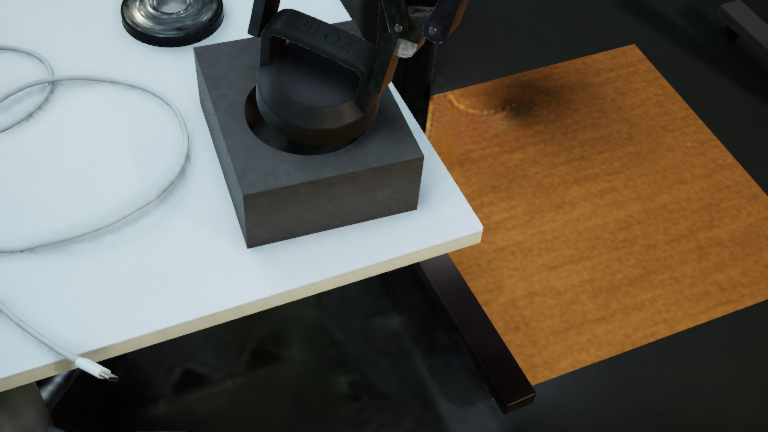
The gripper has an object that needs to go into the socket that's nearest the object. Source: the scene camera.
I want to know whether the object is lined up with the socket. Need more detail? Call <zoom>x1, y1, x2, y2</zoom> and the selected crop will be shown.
<zoom>200, 0, 480, 280</zoom>
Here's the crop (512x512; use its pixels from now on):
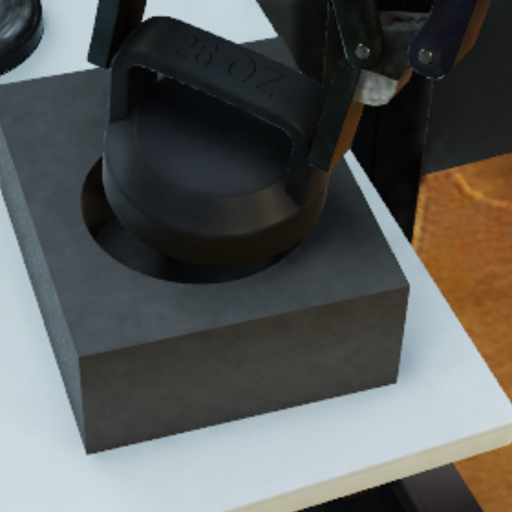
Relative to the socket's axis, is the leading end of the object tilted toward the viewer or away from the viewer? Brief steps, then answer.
Leading end at (215, 177)
50 mm back along its center line: (225, 74)
If it were straight, that would be at (216, 60)
The difference has a component of 13.1 px toward the viewer
At about 2.05 px/mm, that's 13.1 / 2.05 = 6.4 mm
Its rear end leans asin(6.4 / 50) = 7° that way, so its leading end points away from the viewer
Final answer: Away
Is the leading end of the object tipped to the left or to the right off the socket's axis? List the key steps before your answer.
Leading end at (215, 177)
50 mm back along its center line: (225, 74)
If it were straight, that would be at (216, 60)
The difference has a component of 8.6 px to the right
At about 3.19 px/mm, that's 8.6 / 3.19 = 2.7 mm
Its rear end leans asin(2.7 / 50) = 3° that way, so its leading end points to the left
Final answer: Left
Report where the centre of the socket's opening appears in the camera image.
(197, 199)
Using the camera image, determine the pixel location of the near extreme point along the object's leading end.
(214, 267)
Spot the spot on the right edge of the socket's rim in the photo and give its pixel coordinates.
(314, 201)
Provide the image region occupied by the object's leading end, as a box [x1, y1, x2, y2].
[102, 93, 326, 267]
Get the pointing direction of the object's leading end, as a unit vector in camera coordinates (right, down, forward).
[-0.12, 0.54, 0.84]
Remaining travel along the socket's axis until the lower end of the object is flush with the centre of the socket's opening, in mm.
10.2 mm
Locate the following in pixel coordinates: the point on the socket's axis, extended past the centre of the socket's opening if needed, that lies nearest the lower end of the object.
(197, 177)
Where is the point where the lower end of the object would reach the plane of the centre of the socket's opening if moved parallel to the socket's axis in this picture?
(215, 199)
